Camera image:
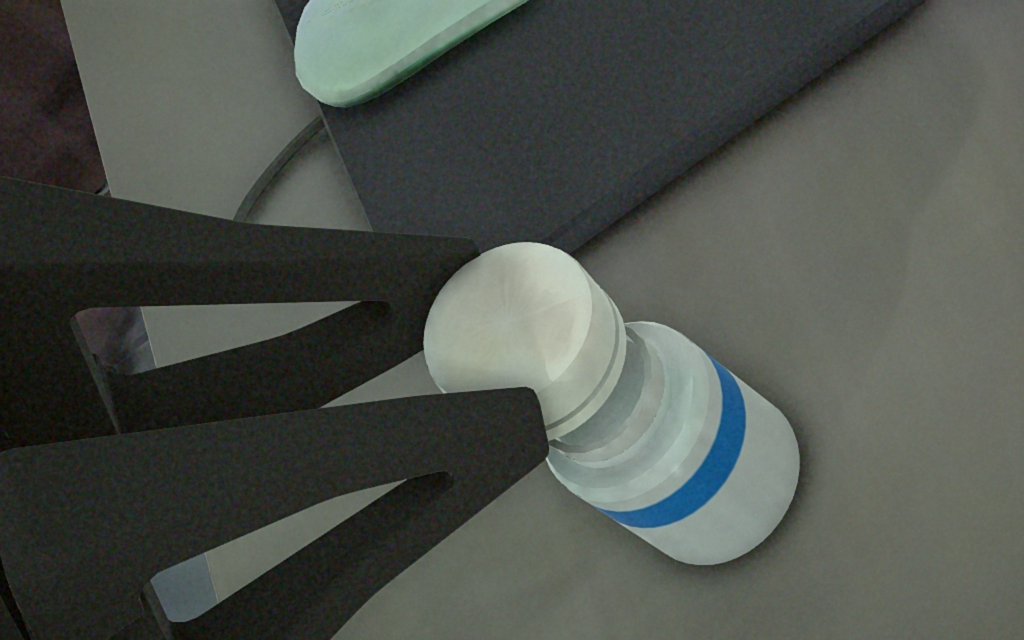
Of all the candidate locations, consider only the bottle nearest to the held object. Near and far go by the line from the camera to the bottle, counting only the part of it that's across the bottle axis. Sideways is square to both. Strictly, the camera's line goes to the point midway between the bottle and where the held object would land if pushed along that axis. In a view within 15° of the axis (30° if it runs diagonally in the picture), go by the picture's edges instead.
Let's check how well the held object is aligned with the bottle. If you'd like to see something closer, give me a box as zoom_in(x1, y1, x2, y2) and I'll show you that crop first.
zoom_in(420, 200, 720, 500)
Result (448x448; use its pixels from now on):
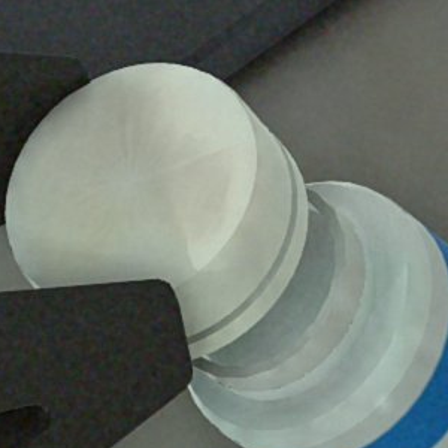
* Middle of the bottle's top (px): (254, 279)
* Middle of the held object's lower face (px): (177, 238)
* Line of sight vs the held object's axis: 36 degrees
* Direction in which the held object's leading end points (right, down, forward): [0.40, 0.45, 0.80]
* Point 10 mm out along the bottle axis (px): (200, 238)
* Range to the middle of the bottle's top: 39.2 cm
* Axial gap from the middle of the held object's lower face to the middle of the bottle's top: 9 mm
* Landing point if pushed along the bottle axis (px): (224, 272)
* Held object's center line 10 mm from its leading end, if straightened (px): (121, 196)

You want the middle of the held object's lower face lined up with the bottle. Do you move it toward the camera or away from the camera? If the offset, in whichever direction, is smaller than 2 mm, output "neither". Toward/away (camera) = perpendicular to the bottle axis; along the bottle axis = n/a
Toward

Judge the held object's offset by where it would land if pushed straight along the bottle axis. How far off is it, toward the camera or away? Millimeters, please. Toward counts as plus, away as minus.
-4 mm

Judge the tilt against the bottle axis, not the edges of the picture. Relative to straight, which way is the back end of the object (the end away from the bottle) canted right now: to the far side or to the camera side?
Camera side

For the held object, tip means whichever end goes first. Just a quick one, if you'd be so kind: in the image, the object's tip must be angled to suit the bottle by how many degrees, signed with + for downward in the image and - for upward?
-7°

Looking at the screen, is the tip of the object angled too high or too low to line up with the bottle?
Too low
